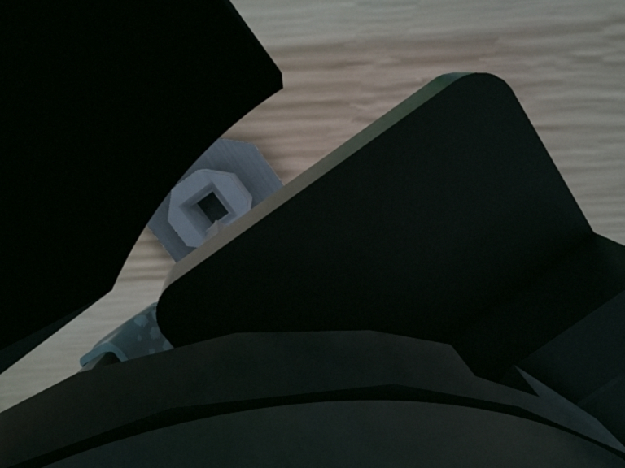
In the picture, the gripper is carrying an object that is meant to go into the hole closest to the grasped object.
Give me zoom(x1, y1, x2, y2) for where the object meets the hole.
zoom(140, 140, 300, 300)
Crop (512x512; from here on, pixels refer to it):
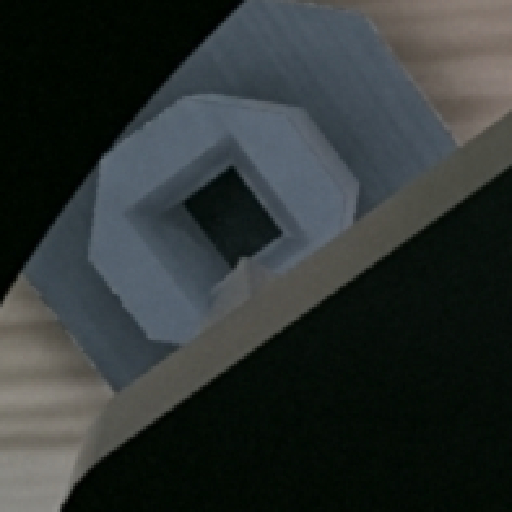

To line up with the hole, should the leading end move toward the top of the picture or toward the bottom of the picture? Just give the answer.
up

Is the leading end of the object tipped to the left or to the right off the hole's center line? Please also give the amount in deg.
Hard to tell from this view: somewhere between 50° left and 0°. I'd look again from closer, or from another side.

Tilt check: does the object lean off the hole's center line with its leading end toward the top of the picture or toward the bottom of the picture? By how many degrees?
Unclear from this view: somewhere between 49° up and 1° down. A closer look or another angle would help.

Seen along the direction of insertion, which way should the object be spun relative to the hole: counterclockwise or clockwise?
It should be spun clockwise.

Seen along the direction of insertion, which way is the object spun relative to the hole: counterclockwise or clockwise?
It's spun counterclockwise.

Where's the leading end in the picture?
(258, 305)

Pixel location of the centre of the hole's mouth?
(217, 227)

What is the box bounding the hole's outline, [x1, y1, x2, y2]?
[130, 140, 304, 313]

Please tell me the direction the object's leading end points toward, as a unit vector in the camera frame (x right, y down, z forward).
[-0.19, -0.35, 0.92]

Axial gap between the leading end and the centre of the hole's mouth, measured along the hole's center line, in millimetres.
Can't tell exactly when looking along the axis: probably 22 to 43 mm. A look from the side would settle it.

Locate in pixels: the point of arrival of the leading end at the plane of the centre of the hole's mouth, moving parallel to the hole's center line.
(286, 272)
